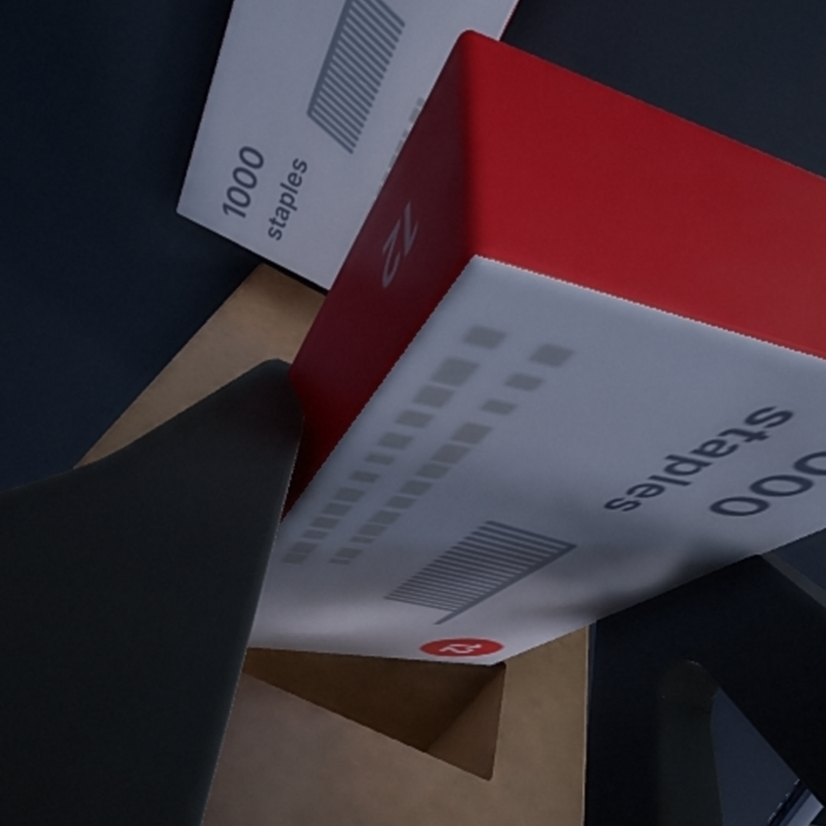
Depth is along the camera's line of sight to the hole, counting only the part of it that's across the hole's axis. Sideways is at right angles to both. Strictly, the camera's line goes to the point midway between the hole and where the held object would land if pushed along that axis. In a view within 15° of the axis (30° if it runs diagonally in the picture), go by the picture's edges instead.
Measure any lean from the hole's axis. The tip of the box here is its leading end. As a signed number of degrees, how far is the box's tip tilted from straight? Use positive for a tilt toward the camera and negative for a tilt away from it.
-20°
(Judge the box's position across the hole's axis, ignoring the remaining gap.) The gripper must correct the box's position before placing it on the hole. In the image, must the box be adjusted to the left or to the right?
To the right
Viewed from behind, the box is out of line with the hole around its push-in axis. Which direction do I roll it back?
Clockwise
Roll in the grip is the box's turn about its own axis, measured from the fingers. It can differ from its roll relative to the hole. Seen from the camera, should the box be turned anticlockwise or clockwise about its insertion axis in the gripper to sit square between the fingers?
Clockwise
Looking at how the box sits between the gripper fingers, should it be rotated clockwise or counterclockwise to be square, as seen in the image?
Clockwise
